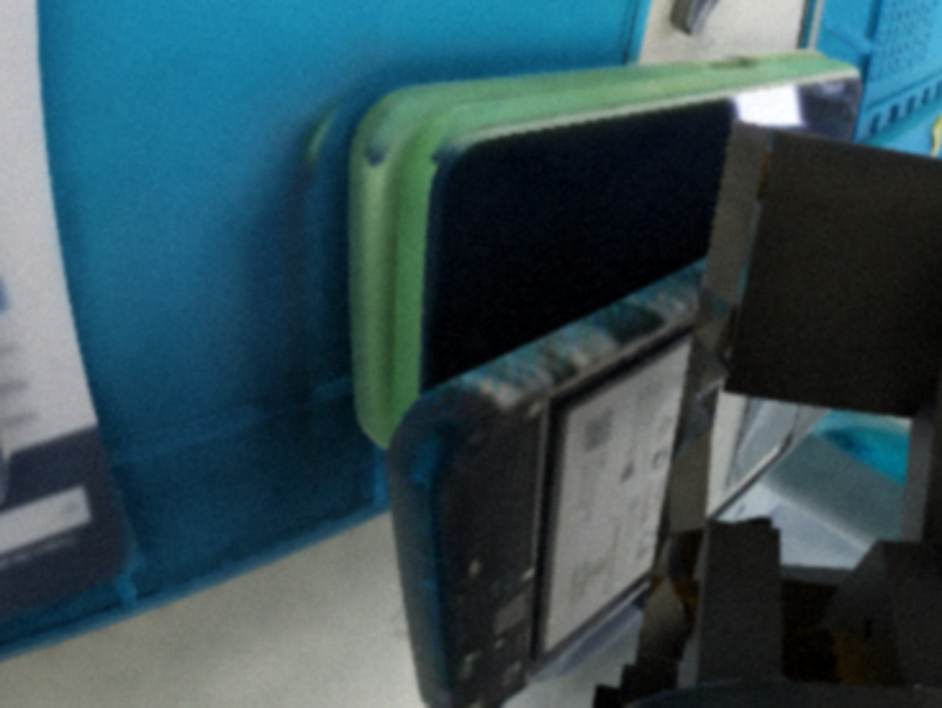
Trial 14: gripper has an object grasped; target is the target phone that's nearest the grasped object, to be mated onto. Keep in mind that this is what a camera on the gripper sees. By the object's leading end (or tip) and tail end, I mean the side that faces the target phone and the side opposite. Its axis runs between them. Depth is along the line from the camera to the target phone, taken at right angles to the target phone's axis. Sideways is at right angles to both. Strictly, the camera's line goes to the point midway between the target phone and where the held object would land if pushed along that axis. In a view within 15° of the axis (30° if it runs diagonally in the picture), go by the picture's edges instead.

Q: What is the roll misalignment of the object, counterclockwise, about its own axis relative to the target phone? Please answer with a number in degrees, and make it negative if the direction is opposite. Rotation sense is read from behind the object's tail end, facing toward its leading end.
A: 1
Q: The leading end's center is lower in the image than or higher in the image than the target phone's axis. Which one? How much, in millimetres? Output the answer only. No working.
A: lower, 29 mm
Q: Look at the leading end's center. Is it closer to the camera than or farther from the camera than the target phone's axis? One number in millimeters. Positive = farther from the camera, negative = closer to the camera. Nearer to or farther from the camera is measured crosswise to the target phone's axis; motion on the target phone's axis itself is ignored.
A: -17
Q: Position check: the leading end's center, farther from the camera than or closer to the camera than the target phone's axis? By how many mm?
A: closer, 17 mm
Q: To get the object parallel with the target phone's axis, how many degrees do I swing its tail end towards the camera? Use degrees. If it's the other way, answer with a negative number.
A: 1
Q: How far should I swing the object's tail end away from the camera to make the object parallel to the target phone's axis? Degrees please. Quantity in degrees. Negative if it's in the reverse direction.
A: -1
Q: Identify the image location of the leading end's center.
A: (715, 384)
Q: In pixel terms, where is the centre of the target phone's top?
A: (698, 235)
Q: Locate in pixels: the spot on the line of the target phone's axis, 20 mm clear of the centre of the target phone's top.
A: (763, 268)
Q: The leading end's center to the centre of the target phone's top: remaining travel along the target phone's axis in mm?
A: 30 mm
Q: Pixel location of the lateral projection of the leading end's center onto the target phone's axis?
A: (799, 285)
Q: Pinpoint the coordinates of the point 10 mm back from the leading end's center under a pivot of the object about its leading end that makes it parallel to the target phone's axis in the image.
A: (753, 405)
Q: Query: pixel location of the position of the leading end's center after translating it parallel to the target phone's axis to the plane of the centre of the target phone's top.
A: (610, 322)
